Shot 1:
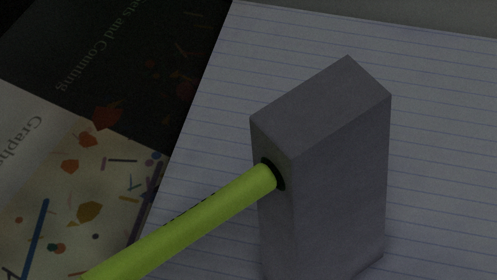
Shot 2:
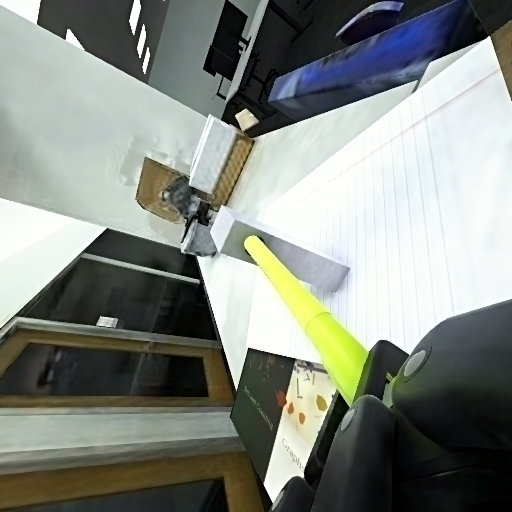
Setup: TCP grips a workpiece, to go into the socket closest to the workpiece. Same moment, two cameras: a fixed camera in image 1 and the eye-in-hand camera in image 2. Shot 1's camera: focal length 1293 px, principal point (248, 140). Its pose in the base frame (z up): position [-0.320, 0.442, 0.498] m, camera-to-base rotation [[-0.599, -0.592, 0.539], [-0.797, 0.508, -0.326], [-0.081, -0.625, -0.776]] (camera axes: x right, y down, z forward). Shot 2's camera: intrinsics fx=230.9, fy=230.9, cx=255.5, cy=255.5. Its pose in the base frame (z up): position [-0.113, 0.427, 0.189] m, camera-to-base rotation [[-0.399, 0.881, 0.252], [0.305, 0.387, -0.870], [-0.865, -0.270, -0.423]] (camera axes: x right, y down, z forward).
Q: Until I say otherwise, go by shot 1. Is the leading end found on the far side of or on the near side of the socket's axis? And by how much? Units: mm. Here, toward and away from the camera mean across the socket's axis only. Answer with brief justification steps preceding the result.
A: Shot 1: leading end at (271, 173), socket at (273, 174)
Shot 2: leading end at (251, 242), socket at (255, 246)
Let g be the gap along the axis, d the offset away from shot 1's camera, and s the offset downward in shot 1
s ≈ -0.7 mm
In shot 1 it looks 0.4 mm out along the axis: 0.94 g + 0.33 d = 0.4
In shot 2 it looks -3.9 mm out along the axis: 0.46 g + 0.88 d + 0.08 s = -3.9
Solving: g = 2.4 mm, d = -5.6 mm
=> near side, 5.6 mm
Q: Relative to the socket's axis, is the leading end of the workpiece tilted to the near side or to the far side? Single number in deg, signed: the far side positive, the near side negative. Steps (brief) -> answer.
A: Leading end at (271, 173)
50 mm back along its center line: (153, 249)
If it were straight, that would be at (156, 248)
The difference has a component of 4.6 px to the far side
At about 0.65 px/mm, that's 4.6 / 0.65 = 7.1 mm
Its tail end leans asin(7.1 / 50) = 8° that way, so its leading end points to the near side
=> -8
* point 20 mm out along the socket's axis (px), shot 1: (228, 203)
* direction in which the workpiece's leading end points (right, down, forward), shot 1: [0.83, -0.53, 0.19]
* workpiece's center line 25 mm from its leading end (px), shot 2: (266, 261)
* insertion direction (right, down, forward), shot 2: [-0.30, -0.39, 0.87]
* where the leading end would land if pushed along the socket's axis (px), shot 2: (250, 240)
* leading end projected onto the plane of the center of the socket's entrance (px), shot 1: (276, 169)
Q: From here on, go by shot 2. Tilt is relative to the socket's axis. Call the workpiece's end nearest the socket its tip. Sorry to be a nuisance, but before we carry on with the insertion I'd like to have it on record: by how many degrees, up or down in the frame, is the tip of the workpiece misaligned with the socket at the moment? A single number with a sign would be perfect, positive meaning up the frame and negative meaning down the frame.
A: +7°
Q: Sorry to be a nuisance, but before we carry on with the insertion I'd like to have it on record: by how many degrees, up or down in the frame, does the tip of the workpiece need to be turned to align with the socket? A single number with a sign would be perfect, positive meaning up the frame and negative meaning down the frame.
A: -7°
